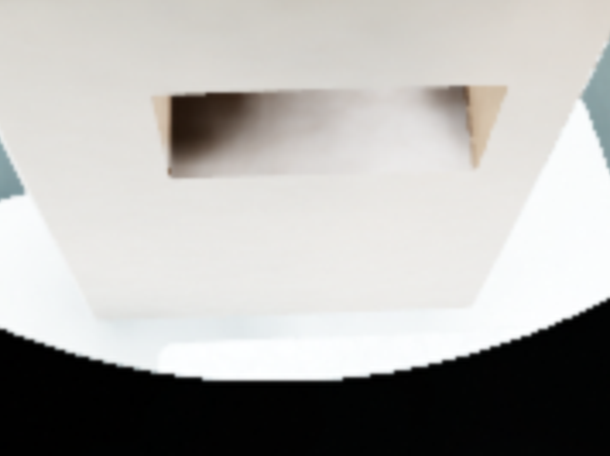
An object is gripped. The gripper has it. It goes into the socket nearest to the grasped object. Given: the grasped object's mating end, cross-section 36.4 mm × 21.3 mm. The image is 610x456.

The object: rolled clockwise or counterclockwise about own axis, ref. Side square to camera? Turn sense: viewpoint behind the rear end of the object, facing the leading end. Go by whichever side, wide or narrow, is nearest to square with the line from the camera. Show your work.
Across its leading end, its midline runs from (170, 382) to (517, 364)
Square to the camera, that would run from (171, 384) to (517, 362)
So it's rolled about 2° clockwise
Answer: clockwise
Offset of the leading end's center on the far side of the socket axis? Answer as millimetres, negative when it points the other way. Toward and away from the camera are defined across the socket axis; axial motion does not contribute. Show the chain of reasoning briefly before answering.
Leading end at (344, 374), socket at (327, 134)
Gap along the axis ≈ 28.8 mm
Pushed straight in, it lands at (330, 121)
Its miss has a component of 12.9 px towards the camera
Scale that way ≈ 3.8 px/mm
Offset = 12.9 / 3.8 = 3.4 mm
Answer: -3.4
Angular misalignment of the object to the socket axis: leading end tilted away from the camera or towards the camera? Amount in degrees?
away, 8°
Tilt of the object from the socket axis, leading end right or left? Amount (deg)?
left, 1°
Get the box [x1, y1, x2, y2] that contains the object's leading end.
[157, 323, 533, 416]
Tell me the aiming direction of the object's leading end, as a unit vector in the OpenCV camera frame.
[-0.06, -0.88, 0.47]
